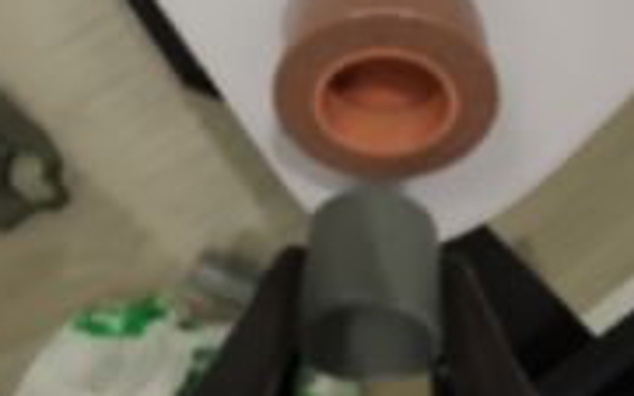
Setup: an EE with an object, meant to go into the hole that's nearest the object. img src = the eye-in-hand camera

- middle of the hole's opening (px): x=384, y=107
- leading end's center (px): x=372, y=234
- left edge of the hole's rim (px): x=320, y=105
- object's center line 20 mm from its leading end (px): x=367, y=333
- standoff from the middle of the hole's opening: 2.6 cm
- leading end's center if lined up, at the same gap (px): x=383, y=202
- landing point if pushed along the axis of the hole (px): x=375, y=138
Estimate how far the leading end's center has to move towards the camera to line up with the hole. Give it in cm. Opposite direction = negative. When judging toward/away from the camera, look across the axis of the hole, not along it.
+1.0
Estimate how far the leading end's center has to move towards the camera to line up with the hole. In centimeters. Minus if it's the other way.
+1.0
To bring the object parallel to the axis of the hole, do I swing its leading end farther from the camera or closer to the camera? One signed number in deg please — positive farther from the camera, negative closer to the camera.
-4
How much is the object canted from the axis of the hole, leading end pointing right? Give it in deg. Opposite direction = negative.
0
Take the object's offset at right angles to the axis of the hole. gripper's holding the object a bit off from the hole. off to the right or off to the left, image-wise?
to the left
